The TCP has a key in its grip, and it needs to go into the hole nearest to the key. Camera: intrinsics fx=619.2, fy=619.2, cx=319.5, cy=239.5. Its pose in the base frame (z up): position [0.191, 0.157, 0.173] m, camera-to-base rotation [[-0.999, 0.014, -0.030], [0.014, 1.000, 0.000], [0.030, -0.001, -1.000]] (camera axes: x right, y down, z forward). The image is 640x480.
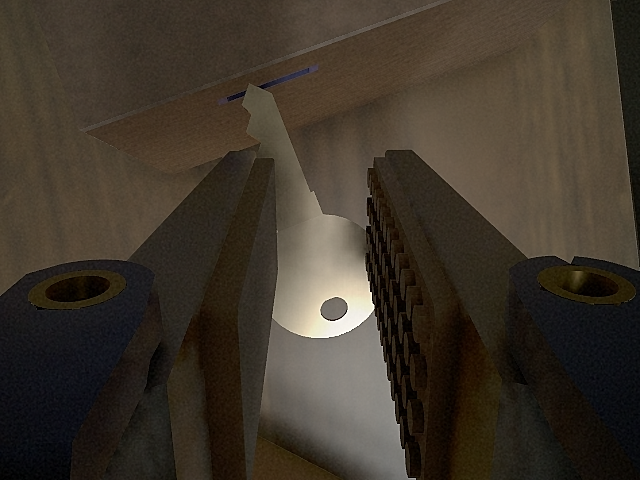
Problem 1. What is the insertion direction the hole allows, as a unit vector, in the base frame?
[0.33, -0.94, 0.00]

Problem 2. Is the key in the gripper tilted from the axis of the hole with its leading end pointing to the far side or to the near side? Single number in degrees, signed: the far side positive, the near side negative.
-0.4

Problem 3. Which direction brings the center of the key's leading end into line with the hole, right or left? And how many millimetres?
right, 2.9 mm

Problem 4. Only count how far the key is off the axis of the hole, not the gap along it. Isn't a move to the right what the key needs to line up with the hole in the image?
Yes

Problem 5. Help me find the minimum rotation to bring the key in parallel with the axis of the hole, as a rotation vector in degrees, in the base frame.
[0, 0, 0]

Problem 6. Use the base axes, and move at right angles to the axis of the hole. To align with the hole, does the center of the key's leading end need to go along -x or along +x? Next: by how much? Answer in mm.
-x, 3.0 mm

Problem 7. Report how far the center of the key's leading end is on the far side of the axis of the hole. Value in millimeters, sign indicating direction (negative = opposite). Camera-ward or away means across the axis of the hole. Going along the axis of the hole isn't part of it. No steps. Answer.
-9.7

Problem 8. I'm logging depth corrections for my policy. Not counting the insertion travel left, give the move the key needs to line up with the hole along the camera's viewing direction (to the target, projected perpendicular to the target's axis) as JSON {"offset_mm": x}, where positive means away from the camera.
{"offset_mm": 9.7}

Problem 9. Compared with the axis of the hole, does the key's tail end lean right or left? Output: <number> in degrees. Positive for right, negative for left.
-0.1

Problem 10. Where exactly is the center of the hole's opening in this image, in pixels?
(268, 84)

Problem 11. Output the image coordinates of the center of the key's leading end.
(250, 84)

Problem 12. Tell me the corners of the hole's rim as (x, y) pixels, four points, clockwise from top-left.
(226, 97), (309, 67), (309, 72), (228, 101)

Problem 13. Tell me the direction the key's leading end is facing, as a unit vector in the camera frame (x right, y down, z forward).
[-0.34, -0.94, -0.02]

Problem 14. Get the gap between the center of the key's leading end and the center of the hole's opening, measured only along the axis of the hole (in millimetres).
1.3 mm

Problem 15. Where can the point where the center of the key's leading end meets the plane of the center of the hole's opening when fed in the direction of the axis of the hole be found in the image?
(247, 77)

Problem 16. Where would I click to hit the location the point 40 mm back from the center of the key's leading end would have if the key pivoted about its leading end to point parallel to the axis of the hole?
(331, 303)
